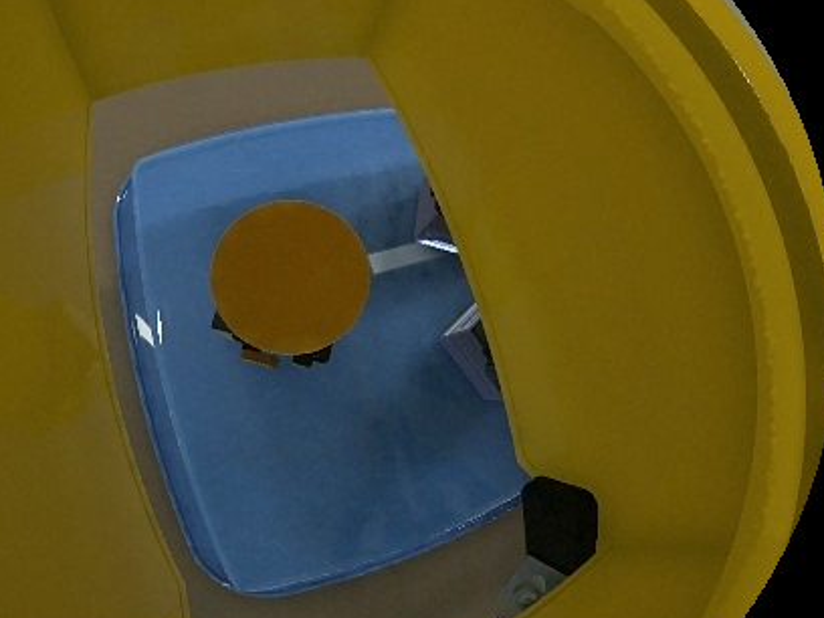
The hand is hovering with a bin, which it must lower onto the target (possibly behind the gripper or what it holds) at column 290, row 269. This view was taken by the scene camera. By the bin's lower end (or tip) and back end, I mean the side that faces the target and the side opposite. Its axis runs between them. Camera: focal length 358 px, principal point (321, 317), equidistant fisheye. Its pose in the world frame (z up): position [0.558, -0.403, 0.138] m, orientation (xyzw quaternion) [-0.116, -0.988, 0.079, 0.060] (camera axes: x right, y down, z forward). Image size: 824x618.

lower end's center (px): (279, 238)
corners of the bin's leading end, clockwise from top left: (64, 91), (383, 40), (545, 446), (143, 593)
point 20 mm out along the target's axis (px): (292, 236)
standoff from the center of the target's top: 5.5 mm
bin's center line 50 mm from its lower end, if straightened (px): (278, 60)
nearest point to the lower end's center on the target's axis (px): (291, 261)
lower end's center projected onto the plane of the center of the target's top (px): (279, 247)

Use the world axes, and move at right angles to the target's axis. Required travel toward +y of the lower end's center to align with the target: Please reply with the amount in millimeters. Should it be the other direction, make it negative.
+6.0

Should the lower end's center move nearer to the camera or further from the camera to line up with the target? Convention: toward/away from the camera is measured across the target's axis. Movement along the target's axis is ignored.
nearer

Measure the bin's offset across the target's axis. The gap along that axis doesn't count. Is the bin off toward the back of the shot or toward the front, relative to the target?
Toward the back

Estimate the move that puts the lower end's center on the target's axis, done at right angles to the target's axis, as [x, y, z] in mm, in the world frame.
[-1.4, 6.0, 0.0]

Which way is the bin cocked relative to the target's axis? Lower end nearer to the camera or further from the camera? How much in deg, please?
nearer, 1°

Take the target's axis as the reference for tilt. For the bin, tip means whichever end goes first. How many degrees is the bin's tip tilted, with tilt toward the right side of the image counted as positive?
-4°

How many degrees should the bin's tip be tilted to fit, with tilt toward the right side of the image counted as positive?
4°

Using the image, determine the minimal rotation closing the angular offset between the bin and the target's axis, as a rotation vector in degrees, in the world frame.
[0, 4, 0]

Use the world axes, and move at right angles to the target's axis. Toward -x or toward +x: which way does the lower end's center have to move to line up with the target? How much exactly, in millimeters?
-x, 1.4 mm
